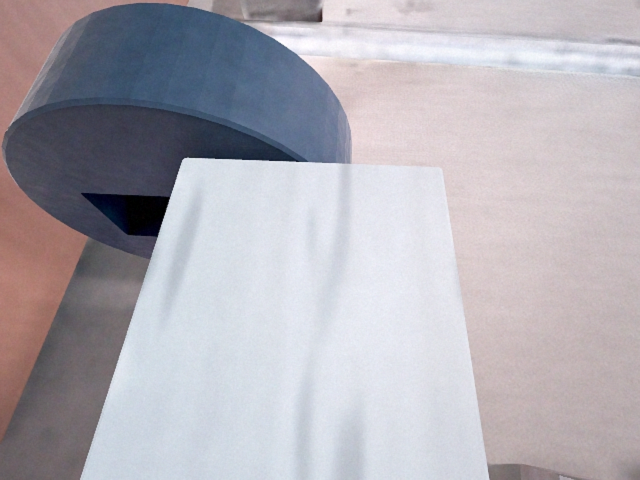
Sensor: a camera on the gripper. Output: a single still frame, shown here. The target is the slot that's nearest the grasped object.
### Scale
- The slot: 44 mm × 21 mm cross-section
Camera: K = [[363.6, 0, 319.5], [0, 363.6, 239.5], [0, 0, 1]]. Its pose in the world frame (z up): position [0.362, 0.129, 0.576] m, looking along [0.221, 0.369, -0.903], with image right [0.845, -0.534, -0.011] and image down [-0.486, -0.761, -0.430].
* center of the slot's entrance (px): [194, 220]
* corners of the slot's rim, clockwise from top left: [79, 192], [279, 201], [289, 243], [127, 235]
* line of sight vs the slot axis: 64.6°
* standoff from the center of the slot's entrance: 3.5 mm
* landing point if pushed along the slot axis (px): [313, 182]
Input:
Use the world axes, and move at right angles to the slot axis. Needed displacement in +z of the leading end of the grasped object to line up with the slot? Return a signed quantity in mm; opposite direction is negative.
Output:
-18.5
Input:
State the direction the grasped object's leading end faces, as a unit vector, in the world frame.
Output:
[0.57, 0.81, -0.08]
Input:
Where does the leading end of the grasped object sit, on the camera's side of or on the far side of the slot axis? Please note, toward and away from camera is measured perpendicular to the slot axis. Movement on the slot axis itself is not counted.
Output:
camera's side
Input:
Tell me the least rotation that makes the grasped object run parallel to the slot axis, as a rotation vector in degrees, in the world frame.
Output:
[4, -3, -1]
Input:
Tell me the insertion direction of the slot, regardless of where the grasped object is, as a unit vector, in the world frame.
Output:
[0.59, 0.81, 0.00]
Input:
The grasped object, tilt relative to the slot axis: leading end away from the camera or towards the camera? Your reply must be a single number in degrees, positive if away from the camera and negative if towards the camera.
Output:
+4.7
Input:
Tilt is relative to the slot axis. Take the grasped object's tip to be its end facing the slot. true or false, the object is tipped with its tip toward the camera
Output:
false
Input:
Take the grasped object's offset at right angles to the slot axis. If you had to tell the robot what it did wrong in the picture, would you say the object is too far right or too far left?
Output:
I'd say it's too far right.
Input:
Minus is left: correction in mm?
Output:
-23.2 mm
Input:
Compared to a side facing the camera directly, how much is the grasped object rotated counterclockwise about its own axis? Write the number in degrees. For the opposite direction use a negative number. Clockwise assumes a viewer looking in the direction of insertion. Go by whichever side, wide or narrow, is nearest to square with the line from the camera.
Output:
+3.9
